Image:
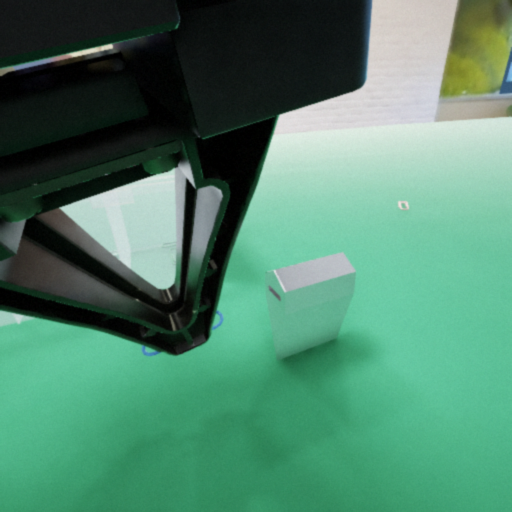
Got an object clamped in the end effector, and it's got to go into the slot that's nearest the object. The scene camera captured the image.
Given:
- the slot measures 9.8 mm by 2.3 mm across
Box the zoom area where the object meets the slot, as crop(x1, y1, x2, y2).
crop(200, 220, 310, 330)
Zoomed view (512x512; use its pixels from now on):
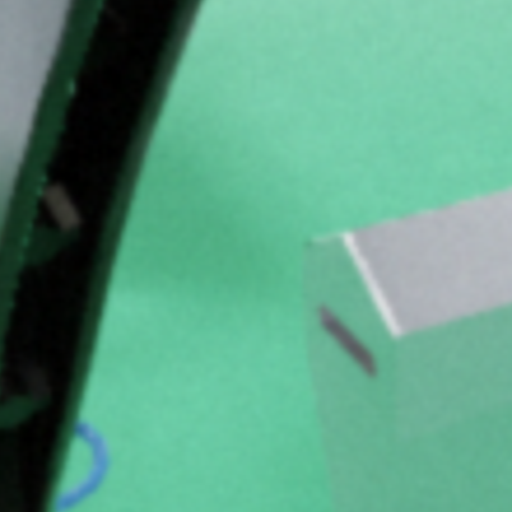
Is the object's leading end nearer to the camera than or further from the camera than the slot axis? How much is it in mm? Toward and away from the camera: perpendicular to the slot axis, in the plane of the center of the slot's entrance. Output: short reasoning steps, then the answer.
Leading end at (106, 441), slot at (346, 339)
Gap along the axis ≈ 19.5 mm
Pushed straight in, it lands at (339, 371)
Its miss has a component of 15.7 px further from the camera
Scale that way ≈ 4.62 px/mm
Offset = 15.7 / 4.62 = 3.4 mm
Final answer: Further, 3.4 mm
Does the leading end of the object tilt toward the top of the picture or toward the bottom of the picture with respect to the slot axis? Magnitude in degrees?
Up, 6°
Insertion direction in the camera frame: [0.91, -0.22, 0.34]
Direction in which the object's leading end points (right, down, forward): [0.90, -0.34, 0.27]
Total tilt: 8°
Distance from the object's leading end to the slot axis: 4.1 mm
